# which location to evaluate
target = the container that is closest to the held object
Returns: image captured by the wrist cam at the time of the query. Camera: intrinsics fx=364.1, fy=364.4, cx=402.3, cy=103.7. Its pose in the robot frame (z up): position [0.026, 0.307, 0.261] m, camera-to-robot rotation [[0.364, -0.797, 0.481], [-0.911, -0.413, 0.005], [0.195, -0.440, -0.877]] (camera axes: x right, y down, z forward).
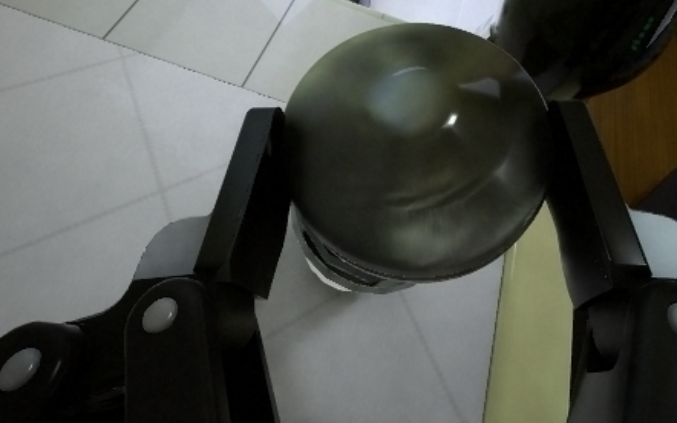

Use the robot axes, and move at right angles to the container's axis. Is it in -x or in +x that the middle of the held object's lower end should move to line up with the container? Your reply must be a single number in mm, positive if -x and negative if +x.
3
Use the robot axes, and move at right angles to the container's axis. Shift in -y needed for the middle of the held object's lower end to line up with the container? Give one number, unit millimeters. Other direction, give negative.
-1
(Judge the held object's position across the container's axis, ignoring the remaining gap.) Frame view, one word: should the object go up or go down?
down
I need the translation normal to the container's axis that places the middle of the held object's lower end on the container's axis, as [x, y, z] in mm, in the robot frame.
[-3.3, 1.2, 0.0]
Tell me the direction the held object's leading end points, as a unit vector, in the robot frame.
[-0.01, -0.26, -0.97]
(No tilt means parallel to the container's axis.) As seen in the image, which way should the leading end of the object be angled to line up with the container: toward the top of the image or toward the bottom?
top
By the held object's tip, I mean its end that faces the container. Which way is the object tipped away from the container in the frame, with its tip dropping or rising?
dropping
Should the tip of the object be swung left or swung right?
It should be swung left.
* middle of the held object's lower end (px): (415, 144)
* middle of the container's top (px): (386, 185)
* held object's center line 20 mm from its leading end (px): (414, 105)
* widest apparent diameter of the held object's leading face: 254 px
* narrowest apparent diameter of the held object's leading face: 233 px
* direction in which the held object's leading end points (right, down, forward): [0.05, 0.54, 0.84]
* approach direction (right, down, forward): [-0.19, 0.44, 0.88]
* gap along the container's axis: 35 mm
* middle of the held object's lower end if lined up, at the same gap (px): (406, 153)
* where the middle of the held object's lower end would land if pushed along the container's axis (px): (393, 178)
